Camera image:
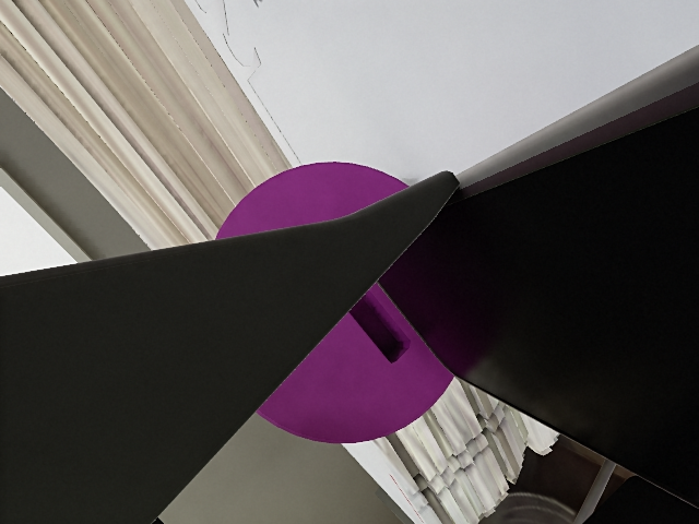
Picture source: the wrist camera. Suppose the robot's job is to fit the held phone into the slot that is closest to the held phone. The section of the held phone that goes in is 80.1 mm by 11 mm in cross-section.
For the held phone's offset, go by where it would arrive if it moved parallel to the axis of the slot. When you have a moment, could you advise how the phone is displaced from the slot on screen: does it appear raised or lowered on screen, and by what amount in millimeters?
Lowered, 11.7 mm
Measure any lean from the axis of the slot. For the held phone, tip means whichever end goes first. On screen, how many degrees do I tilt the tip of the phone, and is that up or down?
7°, down
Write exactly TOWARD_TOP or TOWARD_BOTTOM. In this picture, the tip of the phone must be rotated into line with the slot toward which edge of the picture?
TOWARD_BOTTOM
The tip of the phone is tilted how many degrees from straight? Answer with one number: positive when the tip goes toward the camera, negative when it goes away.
-9°
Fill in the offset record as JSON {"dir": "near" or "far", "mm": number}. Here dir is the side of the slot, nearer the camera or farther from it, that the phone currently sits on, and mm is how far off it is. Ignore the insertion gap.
{"dir": "far", "mm": 11.4}
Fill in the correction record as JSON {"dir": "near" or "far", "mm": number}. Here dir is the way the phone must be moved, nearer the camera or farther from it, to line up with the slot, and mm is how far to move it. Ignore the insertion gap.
{"dir": "near", "mm": 11.4}
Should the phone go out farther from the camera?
No
